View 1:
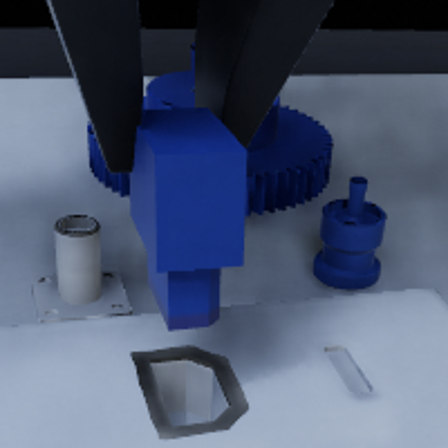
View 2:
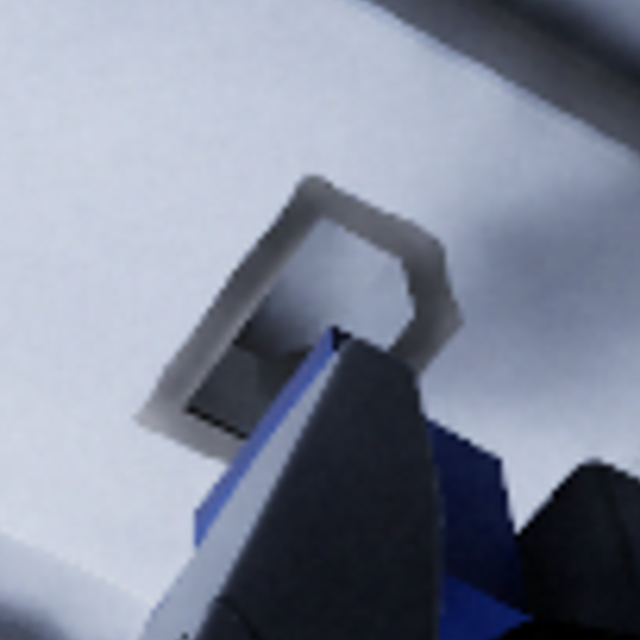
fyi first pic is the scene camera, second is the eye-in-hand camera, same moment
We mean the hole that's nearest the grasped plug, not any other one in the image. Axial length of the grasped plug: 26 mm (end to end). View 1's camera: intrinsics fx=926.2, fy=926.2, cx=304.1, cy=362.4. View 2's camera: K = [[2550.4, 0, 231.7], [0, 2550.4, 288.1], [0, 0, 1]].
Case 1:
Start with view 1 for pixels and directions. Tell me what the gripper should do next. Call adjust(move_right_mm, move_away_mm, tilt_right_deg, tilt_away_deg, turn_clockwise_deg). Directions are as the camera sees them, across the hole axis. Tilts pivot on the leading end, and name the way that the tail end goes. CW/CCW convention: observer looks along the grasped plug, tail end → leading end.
adjust(1.5, -1.4, 1, -4, 0)
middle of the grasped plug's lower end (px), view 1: [183, 302]
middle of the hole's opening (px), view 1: [191, 387]
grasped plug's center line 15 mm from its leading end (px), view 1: [183, 208]
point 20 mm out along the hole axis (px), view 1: [194, 276]
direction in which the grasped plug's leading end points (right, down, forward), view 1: [-0.06, 0.86, 0.50]
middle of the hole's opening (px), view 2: [311, 347]
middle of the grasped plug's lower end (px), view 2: [313, 448]
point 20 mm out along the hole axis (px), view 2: [315, 523]
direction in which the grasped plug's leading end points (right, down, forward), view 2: [-0.01, -0.48, 0.88]
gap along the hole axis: 14.8 mm
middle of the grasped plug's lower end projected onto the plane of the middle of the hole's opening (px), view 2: [310, 323]
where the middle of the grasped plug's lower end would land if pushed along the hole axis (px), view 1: [182, 382]
